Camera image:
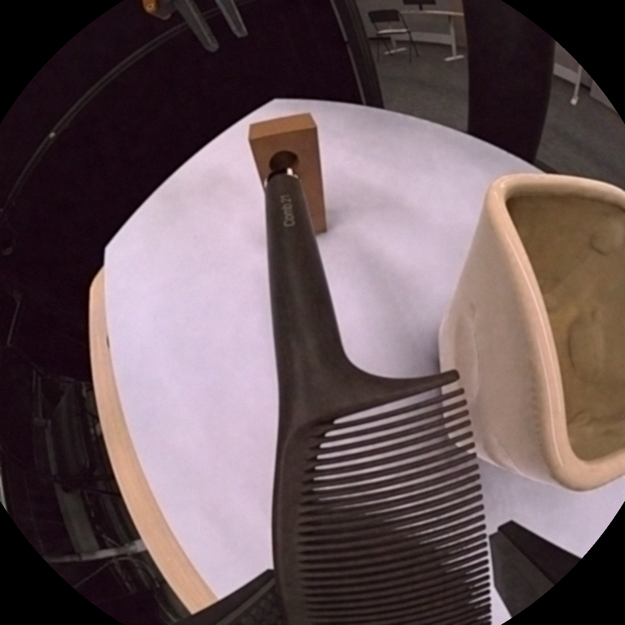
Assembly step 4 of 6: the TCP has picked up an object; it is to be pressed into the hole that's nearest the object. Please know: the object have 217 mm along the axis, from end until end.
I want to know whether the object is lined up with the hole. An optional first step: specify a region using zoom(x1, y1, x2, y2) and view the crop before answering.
zoom(150, 90, 350, 290)
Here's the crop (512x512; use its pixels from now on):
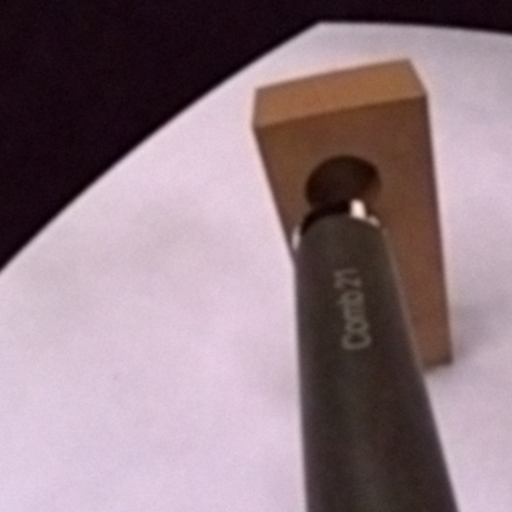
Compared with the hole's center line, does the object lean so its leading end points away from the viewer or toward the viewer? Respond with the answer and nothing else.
Away
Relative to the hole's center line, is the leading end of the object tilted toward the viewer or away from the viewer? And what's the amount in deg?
5 deg away
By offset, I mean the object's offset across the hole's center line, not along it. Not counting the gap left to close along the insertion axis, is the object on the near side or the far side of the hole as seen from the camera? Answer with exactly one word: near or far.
near
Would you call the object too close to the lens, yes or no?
Yes
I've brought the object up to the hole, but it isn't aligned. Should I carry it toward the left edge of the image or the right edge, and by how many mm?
The right edge, 2 mm
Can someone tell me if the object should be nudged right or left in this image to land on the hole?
It should be nudged right.
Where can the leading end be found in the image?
[339, 236]
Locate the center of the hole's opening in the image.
[343, 188]
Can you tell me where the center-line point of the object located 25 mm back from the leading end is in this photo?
[348, 301]
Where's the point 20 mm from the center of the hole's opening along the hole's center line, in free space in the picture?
[349, 228]
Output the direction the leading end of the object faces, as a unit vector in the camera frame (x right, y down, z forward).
[-0.16, -0.84, 0.52]
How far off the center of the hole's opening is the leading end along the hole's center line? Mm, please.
34 mm
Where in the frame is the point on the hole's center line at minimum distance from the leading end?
[354, 261]
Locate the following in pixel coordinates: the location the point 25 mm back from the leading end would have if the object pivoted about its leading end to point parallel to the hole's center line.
[349, 310]
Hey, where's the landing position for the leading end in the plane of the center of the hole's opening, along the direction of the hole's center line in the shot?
[329, 165]
